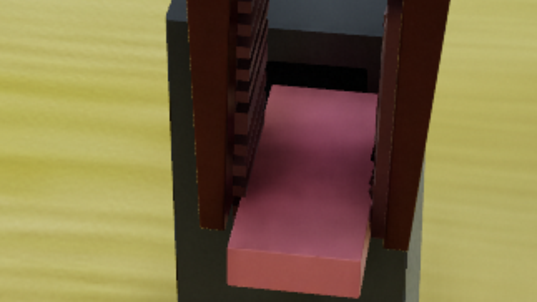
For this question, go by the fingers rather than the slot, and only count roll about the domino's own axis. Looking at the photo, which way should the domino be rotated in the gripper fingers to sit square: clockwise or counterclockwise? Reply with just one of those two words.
clockwise

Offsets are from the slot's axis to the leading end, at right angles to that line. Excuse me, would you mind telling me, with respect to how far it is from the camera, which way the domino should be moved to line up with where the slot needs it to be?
Nearer the camera

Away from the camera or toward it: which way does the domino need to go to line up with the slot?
toward

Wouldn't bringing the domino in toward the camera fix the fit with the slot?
Yes

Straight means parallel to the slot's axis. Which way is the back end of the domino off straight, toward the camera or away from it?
Toward the camera, by 2°.

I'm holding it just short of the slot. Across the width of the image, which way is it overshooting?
To the right.

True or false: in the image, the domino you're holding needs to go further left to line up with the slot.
True
